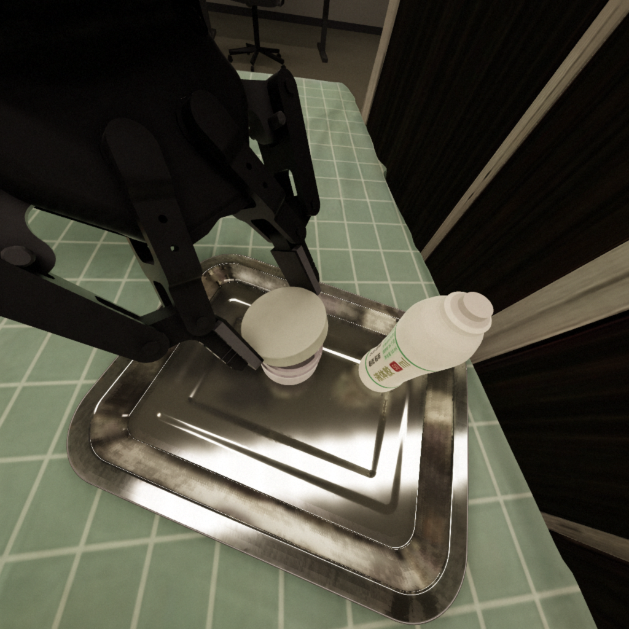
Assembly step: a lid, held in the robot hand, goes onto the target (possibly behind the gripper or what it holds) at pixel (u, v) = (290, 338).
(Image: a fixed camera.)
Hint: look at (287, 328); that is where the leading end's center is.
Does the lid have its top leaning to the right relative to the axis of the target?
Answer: No
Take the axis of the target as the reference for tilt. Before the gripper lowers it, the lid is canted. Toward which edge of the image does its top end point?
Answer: Left
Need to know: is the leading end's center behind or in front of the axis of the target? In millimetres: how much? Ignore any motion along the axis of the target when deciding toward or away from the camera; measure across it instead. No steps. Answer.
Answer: Behind, 3.6 mm
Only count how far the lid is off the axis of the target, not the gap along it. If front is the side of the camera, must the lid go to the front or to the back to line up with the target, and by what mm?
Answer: To the front, 3.6 mm.
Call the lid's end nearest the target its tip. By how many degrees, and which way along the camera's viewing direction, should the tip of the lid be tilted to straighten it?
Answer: 10° away from the camera
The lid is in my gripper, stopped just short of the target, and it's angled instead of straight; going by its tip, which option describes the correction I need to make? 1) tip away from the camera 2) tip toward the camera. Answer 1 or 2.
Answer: 1
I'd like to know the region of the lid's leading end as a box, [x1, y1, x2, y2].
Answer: [247, 297, 328, 366]
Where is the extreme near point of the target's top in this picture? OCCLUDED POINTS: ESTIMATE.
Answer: (290, 372)
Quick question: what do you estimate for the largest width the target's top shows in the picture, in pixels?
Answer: 68 px
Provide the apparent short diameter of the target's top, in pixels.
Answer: 63 px
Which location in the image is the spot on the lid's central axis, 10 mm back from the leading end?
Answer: (283, 319)
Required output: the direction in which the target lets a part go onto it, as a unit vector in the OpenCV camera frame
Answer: [-0.10, 0.47, 0.88]
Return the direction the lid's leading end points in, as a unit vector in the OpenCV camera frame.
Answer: [0.15, 0.59, 0.79]
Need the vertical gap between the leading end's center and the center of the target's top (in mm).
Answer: 8.7 mm
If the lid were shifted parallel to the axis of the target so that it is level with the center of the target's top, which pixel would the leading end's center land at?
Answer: (287, 333)
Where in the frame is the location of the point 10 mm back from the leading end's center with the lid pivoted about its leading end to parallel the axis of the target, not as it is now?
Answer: (287, 321)
